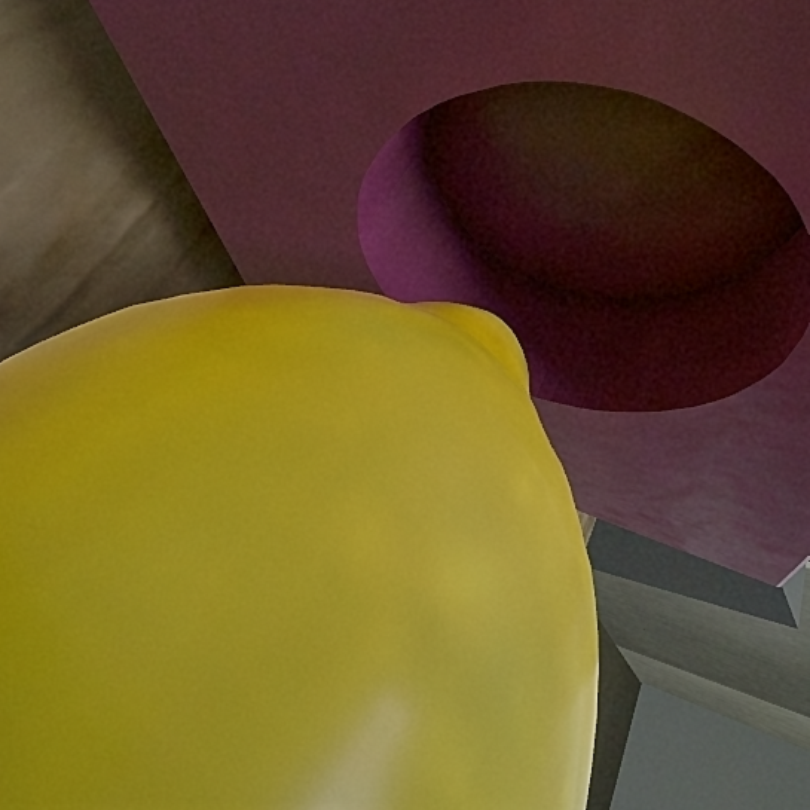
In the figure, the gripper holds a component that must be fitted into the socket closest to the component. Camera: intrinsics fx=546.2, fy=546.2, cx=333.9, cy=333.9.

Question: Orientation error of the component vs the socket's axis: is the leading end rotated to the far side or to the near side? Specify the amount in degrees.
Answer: near side, 4 degrees
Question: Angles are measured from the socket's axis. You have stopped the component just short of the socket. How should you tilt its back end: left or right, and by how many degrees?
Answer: Right, 13°
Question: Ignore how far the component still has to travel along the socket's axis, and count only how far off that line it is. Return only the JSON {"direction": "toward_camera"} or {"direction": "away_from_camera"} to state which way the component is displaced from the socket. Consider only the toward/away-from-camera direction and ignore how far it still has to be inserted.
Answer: {"direction": "away_from_camera"}
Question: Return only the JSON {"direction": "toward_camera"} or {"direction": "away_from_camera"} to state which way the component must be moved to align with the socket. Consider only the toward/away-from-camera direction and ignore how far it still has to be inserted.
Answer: {"direction": "toward_camera"}
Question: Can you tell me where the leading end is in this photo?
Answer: [495, 324]
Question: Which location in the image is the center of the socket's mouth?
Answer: [540, 283]
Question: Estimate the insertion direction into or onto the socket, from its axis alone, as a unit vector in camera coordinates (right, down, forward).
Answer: [0.50, -0.74, 0.46]
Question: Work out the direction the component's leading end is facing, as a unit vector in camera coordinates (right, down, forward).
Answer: [0.67, -0.66, 0.33]
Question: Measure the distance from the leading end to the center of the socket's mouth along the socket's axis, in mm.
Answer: 5 mm
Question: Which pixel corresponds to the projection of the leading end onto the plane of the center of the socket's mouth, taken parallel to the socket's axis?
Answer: [513, 288]
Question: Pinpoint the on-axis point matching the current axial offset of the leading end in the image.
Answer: [523, 321]
